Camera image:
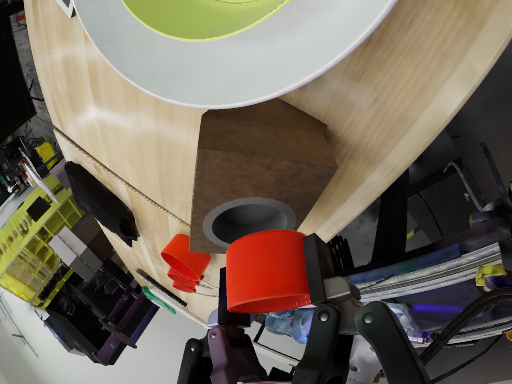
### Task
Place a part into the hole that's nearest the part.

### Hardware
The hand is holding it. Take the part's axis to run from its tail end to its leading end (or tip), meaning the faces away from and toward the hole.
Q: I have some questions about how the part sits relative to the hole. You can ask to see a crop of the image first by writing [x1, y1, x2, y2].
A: [110, 30, 390, 310]
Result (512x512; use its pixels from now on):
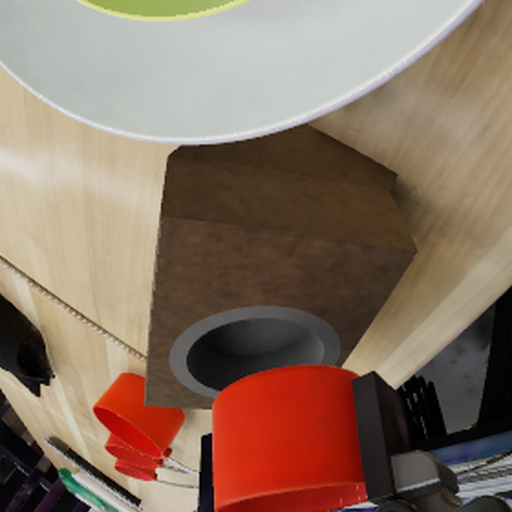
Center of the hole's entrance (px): [255, 361]
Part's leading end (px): [290, 397]
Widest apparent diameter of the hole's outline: 137 px
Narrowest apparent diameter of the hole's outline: 75 px
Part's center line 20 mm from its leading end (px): [298, 456]
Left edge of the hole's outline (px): [187, 368]
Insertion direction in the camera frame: [-0.10, -0.75, 0.65]
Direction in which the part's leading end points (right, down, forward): [-0.10, -0.81, 0.58]
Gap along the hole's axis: 26.6 mm
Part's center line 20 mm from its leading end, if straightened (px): [298, 454]
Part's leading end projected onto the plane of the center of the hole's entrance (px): [280, 331]
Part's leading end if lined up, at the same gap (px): [262, 423]
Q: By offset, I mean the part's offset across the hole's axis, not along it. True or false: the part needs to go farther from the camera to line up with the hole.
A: True
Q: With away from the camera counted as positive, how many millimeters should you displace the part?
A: 17.9 mm
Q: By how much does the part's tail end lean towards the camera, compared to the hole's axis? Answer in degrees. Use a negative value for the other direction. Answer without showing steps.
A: -5.1
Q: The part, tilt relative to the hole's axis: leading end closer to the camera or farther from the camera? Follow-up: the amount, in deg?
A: 5.1 degrees closer
